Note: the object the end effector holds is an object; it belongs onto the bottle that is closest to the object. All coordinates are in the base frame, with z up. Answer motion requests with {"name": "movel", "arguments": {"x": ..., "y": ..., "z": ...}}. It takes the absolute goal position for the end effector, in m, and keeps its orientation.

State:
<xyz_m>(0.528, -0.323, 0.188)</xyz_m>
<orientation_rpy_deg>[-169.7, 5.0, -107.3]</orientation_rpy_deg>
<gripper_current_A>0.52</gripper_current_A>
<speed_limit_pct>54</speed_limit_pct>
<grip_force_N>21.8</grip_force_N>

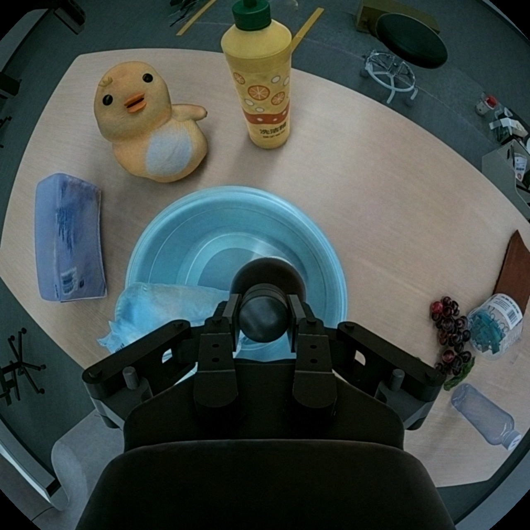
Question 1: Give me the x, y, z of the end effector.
(0.528, -0.323, 0.188)
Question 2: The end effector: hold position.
{"name": "movel", "arguments": {"x": 0.528, "y": -0.323, "z": 0.188}}
